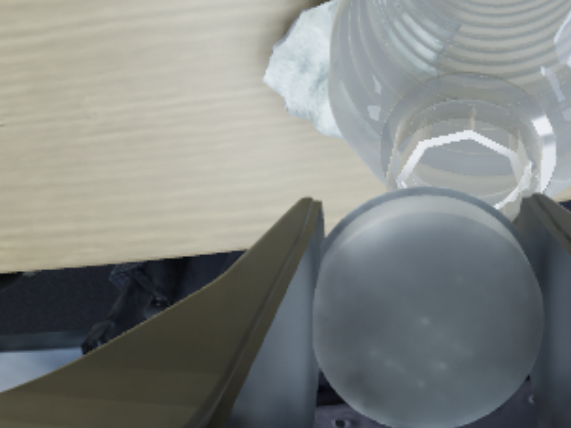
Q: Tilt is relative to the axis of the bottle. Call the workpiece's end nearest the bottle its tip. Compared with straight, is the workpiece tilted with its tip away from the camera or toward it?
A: It's tilted with its tip away from the camera.
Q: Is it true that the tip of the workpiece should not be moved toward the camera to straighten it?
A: No
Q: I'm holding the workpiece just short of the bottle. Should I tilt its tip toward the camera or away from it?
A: Toward the camera.
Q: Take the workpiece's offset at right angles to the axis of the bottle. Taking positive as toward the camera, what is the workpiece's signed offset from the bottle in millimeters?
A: +7.4 mm
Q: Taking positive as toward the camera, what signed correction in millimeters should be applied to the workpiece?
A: -7.4 mm
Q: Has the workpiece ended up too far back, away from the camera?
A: No
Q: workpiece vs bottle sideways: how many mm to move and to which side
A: 3.0 mm, right
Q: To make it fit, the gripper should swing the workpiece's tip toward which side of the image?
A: Right
